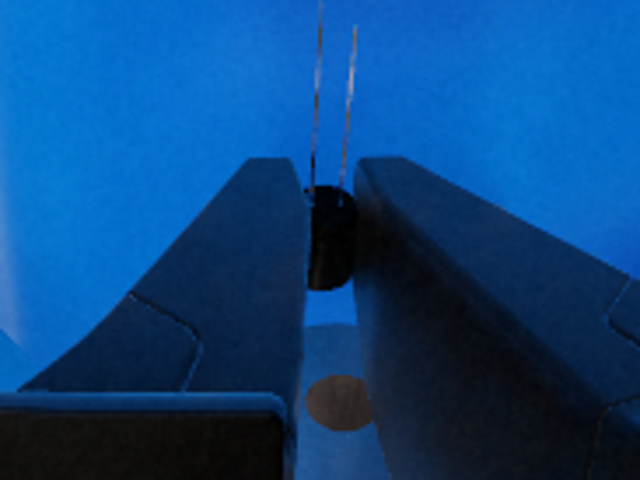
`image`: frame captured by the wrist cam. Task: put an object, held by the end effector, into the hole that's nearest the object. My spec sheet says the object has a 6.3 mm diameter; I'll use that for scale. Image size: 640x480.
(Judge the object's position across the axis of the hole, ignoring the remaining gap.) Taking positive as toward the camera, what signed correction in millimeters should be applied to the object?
+2 mm
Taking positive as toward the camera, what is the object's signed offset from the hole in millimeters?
-2 mm
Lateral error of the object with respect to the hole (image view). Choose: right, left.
Left
